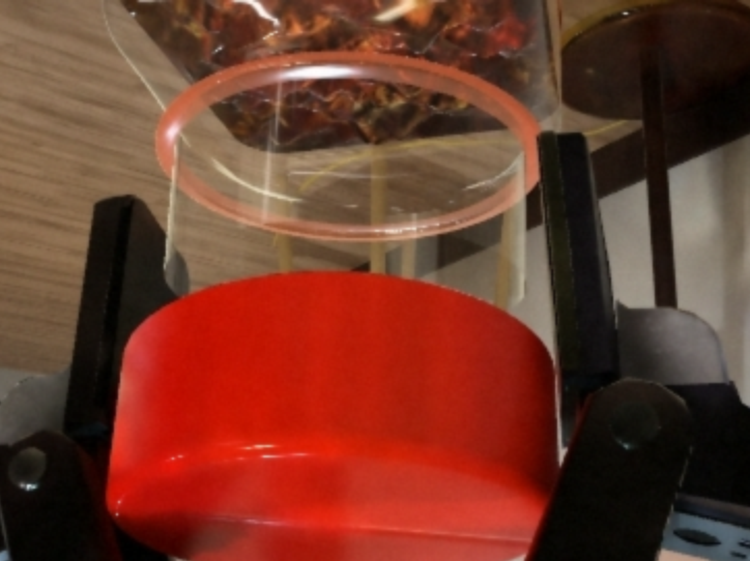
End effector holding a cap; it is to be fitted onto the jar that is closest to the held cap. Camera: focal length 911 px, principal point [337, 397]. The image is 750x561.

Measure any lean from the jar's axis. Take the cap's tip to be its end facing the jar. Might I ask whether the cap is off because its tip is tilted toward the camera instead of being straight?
No
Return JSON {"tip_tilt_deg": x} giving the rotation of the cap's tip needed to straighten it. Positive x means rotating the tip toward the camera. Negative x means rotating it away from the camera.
{"tip_tilt_deg": 13}
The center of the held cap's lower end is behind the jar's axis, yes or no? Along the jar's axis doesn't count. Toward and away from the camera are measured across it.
no
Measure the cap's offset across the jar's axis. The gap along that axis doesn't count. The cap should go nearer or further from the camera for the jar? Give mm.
Further, 4.9 mm.
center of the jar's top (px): [349, 172]
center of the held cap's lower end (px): [338, 385]
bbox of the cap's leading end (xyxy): [124, 269, 553, 461]
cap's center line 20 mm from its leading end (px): [333, 531]
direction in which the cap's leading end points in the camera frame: [0.03, -0.91, 0.42]
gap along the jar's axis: 32.7 mm
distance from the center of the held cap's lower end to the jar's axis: 4.9 mm
